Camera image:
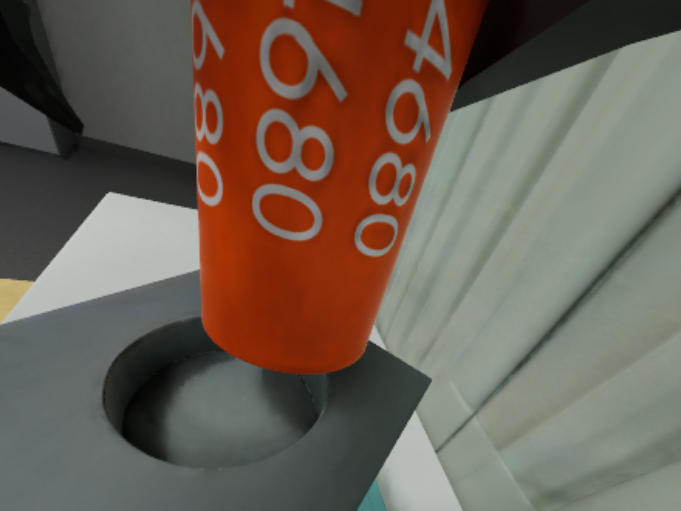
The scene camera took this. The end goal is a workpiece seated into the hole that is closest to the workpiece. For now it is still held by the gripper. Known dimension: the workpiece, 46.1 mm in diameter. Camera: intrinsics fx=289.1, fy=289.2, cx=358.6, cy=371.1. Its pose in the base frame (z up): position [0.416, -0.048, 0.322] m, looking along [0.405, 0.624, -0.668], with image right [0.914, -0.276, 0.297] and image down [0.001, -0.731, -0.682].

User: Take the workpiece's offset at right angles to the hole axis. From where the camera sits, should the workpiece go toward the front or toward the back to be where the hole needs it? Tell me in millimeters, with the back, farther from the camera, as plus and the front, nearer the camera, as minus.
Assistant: -15 mm
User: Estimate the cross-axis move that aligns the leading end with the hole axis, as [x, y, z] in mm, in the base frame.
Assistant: [-16.1, -13.2, 0.0]
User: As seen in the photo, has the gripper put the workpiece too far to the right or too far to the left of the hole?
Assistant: It has put it too far to the right.
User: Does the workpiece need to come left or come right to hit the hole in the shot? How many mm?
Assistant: Left, 14 mm
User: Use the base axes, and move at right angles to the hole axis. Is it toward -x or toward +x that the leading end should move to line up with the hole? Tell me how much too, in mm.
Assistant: 16 mm -x
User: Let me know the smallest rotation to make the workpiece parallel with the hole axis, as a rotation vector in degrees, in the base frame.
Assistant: [8, -1, 0]
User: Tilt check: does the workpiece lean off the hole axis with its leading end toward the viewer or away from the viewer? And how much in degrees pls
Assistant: 8° toward
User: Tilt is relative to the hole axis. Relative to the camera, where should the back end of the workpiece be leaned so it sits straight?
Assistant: Toward the camera
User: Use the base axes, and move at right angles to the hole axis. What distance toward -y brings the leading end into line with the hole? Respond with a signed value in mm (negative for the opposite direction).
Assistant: 13
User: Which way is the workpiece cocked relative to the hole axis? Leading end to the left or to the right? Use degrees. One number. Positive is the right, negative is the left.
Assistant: 0
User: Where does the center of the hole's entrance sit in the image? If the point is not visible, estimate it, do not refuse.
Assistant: (231, 375)
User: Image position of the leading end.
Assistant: (290, 325)
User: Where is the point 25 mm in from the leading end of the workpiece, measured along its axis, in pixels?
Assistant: (305, 238)
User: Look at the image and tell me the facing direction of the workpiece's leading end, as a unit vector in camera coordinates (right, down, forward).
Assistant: [-0.28, 0.77, 0.57]
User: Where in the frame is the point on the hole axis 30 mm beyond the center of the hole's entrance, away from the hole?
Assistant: (231, 270)
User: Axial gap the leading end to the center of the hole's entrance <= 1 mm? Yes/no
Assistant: No
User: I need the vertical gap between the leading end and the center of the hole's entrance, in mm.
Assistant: 7
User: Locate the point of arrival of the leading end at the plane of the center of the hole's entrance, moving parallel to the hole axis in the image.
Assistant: (287, 344)
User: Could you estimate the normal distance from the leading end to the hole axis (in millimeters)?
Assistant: 21
